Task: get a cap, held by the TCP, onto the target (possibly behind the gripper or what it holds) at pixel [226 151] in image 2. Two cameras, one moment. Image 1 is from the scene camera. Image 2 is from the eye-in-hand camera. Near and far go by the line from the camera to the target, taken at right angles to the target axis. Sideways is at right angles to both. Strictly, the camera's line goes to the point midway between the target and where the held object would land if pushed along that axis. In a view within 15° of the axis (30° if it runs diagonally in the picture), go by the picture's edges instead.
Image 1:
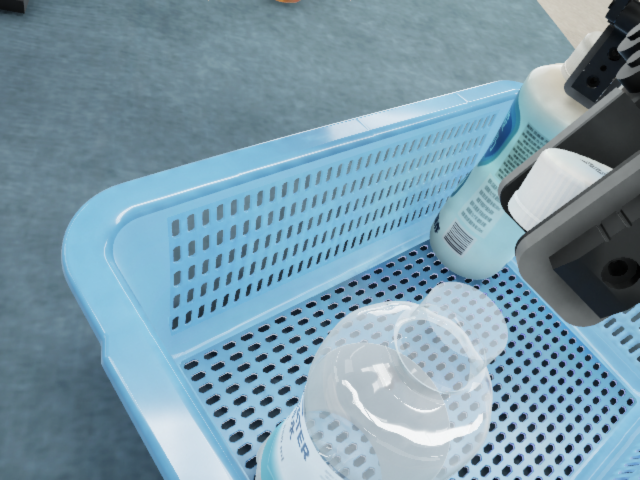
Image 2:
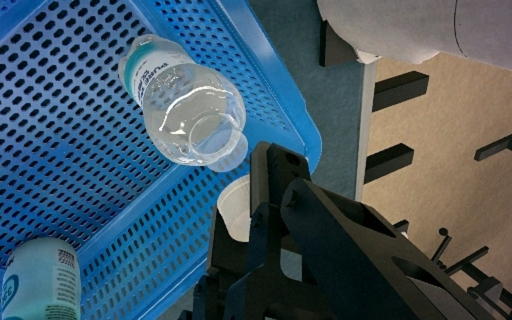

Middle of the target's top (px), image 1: [467, 318]
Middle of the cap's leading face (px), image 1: [569, 234]
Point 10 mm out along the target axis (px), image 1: [485, 299]
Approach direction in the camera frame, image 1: [-0.30, 0.62, 0.73]
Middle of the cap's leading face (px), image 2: [251, 194]
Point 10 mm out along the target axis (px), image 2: [234, 160]
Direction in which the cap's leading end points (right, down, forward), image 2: [-0.35, -0.73, 0.58]
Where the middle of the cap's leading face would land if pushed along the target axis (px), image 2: [217, 153]
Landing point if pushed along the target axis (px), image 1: [483, 321]
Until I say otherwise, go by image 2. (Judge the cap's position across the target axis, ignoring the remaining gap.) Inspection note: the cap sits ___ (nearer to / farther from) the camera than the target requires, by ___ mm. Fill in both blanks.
Nearer to, 2.9 mm
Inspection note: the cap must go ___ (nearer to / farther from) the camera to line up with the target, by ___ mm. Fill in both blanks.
Farther from, 2.9 mm
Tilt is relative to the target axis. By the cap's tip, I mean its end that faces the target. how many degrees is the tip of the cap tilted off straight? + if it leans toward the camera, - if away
+13°
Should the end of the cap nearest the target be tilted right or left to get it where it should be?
left
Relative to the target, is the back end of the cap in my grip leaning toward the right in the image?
No
